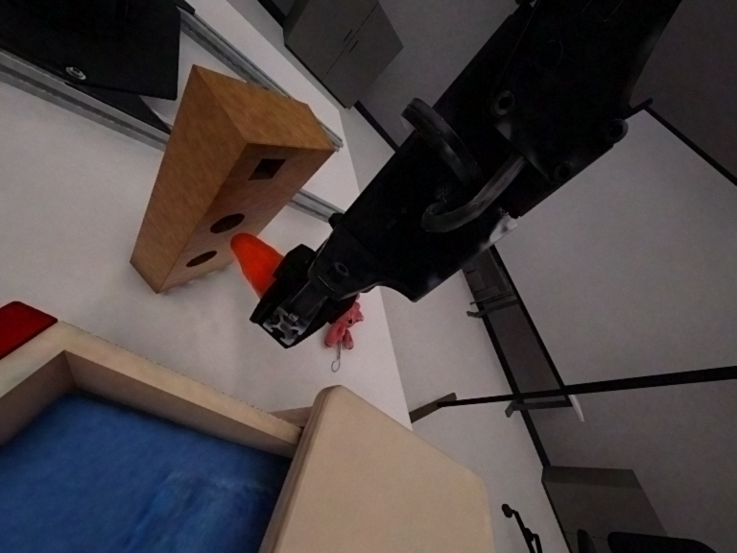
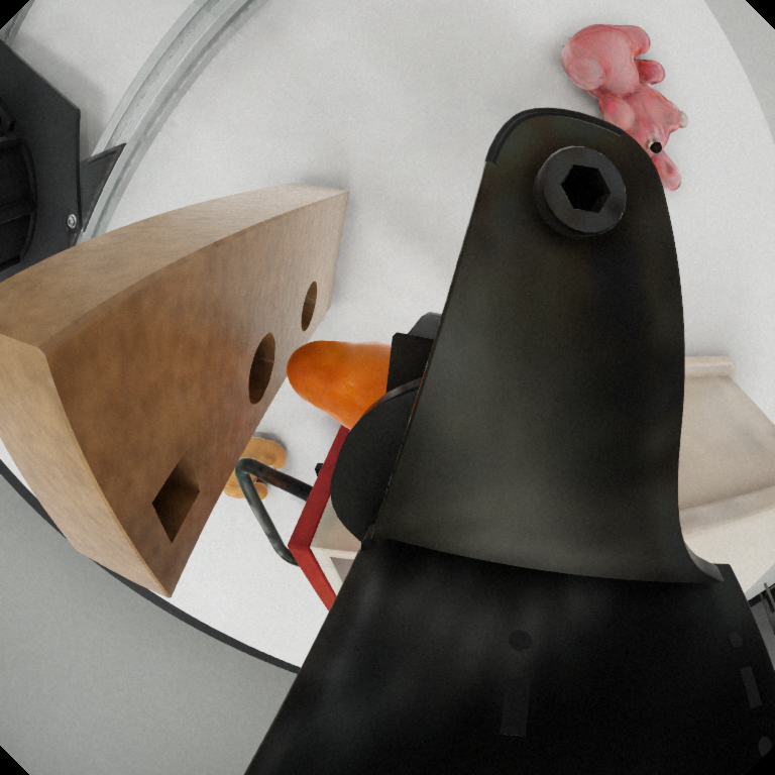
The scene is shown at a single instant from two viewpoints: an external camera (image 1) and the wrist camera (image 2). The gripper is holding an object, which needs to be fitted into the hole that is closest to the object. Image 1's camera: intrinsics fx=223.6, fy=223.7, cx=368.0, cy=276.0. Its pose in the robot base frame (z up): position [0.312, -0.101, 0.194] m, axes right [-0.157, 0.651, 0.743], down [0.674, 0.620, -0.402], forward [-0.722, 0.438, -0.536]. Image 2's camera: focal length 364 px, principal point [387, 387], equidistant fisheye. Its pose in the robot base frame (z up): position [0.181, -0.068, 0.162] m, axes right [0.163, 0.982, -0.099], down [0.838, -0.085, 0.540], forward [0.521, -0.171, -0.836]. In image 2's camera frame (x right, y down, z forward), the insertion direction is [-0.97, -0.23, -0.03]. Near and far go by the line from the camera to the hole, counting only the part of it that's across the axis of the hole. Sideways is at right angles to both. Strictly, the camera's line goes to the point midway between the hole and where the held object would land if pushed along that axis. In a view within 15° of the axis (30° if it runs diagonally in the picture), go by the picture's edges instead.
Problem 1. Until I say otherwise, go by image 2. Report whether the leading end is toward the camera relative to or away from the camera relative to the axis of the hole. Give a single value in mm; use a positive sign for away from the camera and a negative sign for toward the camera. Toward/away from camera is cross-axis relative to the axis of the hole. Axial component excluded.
2
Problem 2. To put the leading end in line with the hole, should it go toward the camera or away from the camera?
Toward
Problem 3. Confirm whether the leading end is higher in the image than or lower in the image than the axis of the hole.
Higher
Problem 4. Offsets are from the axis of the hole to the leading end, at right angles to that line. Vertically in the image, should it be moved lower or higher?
Lower
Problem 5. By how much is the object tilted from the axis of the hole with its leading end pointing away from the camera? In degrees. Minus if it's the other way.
9
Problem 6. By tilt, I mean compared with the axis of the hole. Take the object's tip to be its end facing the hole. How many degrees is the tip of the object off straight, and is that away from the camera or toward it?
9°, away from the camera
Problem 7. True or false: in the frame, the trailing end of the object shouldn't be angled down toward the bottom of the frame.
True
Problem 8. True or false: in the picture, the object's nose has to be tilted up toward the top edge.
False
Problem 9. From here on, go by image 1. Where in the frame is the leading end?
[235, 235]
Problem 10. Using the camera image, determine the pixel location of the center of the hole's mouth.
[228, 223]
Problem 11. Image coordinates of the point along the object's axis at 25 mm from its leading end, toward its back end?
[267, 269]
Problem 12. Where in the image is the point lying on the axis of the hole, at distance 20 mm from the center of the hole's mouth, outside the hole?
[251, 254]
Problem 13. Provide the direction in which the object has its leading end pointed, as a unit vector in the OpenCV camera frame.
[-0.67, -0.74, -0.06]
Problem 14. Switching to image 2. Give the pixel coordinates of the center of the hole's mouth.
[262, 368]
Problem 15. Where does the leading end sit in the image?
[289, 362]
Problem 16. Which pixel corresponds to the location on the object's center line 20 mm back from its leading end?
[359, 385]
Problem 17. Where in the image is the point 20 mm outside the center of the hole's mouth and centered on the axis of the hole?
[335, 386]
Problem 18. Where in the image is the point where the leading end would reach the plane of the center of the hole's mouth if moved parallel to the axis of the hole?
[267, 357]
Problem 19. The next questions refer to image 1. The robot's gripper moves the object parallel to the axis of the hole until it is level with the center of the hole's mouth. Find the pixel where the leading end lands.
[228, 225]
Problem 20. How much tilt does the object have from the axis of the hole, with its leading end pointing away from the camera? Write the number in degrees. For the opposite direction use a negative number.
7
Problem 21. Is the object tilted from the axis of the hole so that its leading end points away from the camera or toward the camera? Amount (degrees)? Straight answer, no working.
Away, 7°
